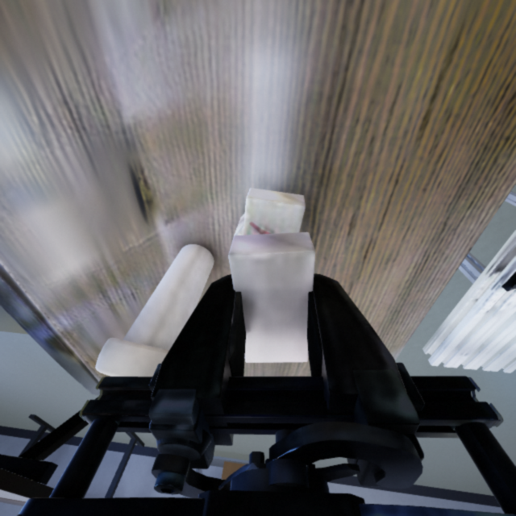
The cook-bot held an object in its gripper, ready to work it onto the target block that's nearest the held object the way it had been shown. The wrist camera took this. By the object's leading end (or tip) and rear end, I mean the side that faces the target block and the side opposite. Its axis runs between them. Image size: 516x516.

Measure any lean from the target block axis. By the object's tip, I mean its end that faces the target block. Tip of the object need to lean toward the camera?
Yes
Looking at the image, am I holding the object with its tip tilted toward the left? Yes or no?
Yes
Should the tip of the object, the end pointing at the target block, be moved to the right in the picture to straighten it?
Yes
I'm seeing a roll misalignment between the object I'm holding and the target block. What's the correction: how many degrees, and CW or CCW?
11° CW
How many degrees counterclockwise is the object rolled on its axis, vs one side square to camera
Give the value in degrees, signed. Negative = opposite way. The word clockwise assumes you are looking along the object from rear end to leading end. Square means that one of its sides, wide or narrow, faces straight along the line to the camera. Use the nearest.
1
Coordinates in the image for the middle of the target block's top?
(268, 252)
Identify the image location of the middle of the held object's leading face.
(273, 292)
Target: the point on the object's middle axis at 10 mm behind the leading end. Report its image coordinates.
(274, 307)
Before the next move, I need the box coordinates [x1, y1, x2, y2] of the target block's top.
[238, 197, 307, 294]
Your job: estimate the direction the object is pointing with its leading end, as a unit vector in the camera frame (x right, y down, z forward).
[0.04, -0.52, 0.85]
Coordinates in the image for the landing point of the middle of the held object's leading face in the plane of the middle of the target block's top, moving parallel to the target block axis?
(276, 254)
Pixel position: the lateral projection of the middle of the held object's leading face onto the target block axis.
(263, 289)
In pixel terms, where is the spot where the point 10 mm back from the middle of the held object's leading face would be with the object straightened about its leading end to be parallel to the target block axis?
(272, 309)
